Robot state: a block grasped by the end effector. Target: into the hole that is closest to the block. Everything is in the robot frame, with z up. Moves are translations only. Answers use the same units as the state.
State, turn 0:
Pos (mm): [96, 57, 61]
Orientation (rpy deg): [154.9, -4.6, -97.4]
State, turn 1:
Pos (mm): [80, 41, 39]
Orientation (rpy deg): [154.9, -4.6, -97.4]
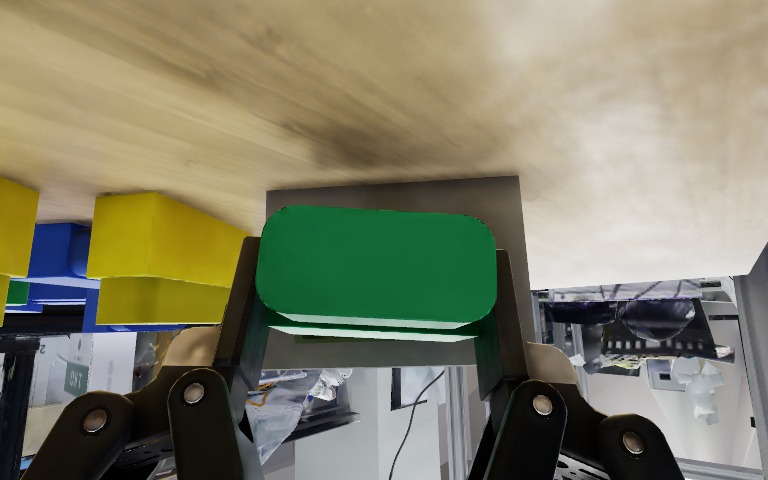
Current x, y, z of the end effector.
[80, 41, 39]
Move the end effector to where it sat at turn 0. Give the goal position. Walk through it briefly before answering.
Now at [80, 41, 39]
Move by [16, 16, 22]
x: 80 + 16 = 96
y: 41 + 16 = 57
z: 39 + 22 = 61
So: [96, 57, 61]
